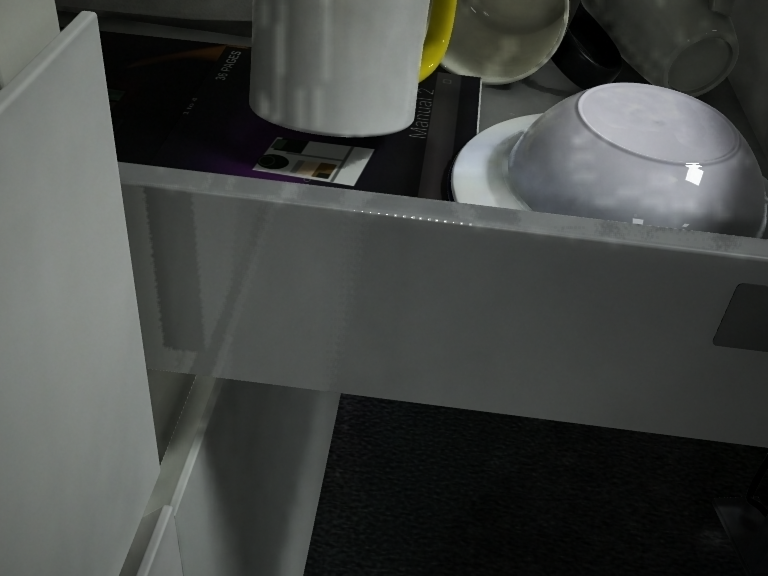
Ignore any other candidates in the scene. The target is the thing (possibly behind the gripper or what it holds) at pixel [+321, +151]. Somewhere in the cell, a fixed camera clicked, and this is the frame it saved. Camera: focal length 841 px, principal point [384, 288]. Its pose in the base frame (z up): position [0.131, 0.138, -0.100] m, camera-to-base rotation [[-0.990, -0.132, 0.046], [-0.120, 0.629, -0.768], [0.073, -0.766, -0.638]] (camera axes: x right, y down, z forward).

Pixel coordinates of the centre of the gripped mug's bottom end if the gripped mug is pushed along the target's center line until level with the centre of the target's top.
[331, 142]
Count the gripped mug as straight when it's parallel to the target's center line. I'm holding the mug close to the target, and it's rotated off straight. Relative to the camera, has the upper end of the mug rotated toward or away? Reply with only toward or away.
away
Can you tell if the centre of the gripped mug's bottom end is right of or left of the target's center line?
Right
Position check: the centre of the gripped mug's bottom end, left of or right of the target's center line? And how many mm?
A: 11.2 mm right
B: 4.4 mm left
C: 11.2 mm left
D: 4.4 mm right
D
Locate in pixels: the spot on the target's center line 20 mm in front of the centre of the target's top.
[322, 115]
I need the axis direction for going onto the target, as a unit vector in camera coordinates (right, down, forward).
[-0.07, 0.77, 0.64]
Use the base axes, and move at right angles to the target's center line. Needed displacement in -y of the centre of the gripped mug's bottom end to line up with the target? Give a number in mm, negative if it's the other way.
-10.5
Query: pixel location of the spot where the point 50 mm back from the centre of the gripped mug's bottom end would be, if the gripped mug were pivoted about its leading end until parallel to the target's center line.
[335, 12]
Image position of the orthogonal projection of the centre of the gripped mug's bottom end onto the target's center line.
[322, 121]
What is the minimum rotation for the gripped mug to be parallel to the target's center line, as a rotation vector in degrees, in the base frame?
[-12, 1, 0]
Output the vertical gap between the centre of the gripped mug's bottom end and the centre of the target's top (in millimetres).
16.5 mm
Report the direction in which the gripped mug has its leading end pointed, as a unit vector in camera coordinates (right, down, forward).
[-0.11, 0.88, 0.46]
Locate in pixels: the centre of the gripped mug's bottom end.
[332, 112]
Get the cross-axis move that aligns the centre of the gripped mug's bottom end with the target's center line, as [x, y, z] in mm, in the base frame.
[2.8, 10.5, 0.0]
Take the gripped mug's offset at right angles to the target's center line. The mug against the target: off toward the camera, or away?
away
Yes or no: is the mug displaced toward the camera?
No
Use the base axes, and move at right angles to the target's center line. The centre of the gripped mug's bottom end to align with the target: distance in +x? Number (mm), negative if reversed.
2.8
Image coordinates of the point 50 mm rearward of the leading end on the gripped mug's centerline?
[340, 6]
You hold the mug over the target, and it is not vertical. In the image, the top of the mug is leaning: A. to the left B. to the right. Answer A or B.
B
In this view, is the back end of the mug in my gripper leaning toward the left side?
No
